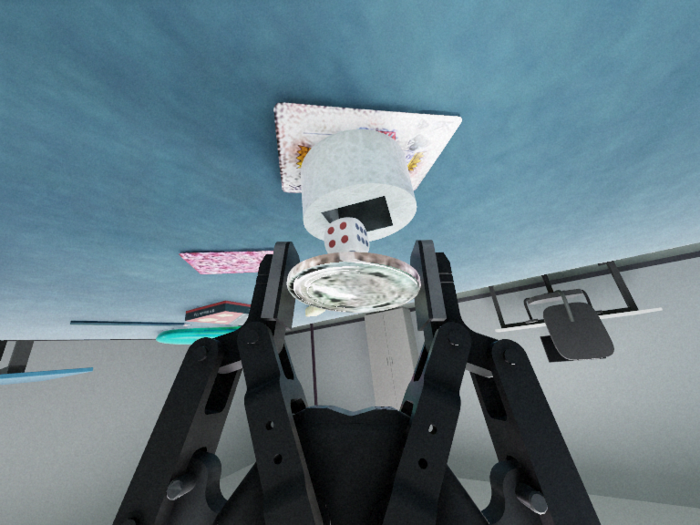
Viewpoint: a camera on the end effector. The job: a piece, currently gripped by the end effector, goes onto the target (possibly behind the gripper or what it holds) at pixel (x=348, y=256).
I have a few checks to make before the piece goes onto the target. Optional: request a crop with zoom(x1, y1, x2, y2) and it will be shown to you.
zoom(250, 200, 450, 400)
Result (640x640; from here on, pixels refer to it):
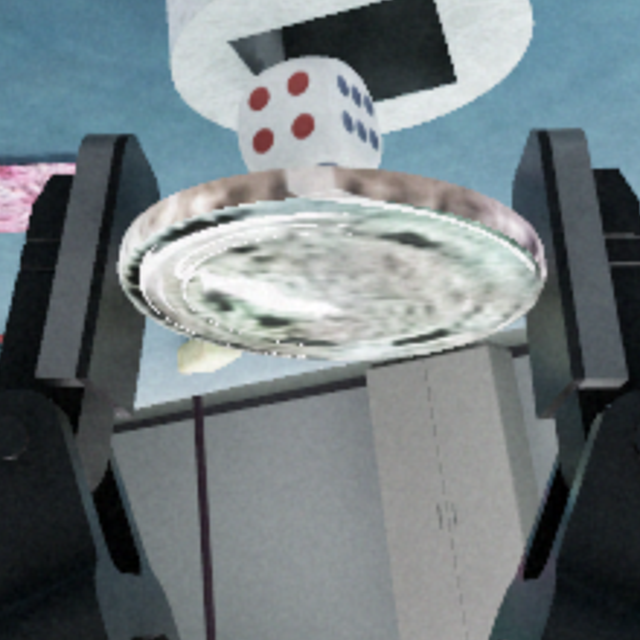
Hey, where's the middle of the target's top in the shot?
(316, 181)
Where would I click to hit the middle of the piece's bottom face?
(331, 273)
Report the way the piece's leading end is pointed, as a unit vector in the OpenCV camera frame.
[0.02, -0.88, 0.48]
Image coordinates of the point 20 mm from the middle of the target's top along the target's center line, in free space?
(331, 307)
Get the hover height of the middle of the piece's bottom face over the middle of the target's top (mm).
15.6 mm
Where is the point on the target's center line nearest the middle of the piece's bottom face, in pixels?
(328, 278)
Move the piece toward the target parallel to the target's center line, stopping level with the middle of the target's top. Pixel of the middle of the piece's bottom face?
(319, 174)
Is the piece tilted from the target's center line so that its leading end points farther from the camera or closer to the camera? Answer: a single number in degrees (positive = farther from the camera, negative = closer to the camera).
+9
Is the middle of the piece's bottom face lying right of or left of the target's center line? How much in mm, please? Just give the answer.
Right, 0.5 mm
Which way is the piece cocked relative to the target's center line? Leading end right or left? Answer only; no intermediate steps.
Right
